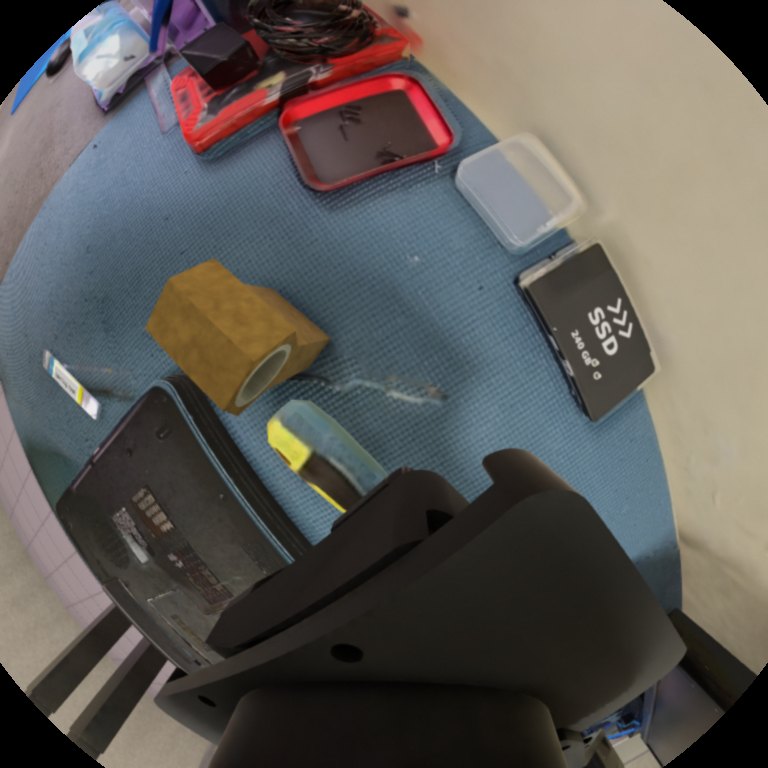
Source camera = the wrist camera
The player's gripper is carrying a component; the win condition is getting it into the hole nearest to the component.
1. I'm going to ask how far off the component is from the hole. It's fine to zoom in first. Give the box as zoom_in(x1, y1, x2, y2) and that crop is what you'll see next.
zoom_in(170, 320, 400, 550)
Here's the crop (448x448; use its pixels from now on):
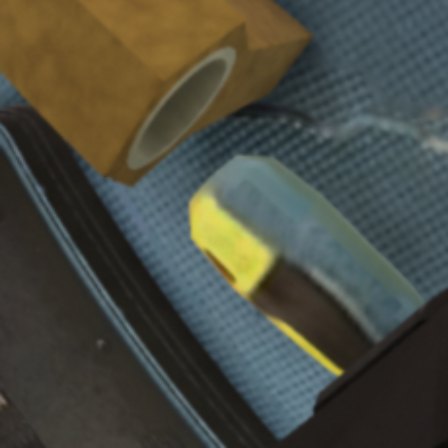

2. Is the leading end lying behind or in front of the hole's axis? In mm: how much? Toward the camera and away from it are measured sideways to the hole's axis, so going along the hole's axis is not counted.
4.1 mm in front

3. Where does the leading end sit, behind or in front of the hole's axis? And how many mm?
4.1 mm in front

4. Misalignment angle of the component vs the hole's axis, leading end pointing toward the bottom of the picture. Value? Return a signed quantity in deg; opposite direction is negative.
-4

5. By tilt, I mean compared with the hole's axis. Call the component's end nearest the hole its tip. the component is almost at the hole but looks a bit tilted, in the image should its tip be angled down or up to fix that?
its tip should be angled down.
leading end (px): (210, 176)
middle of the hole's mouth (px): (182, 109)
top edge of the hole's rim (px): (227, 59)
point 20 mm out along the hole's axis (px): (255, 173)
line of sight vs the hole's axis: 76°
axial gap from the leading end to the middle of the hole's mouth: 14.1 mm
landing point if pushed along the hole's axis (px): (158, 129)
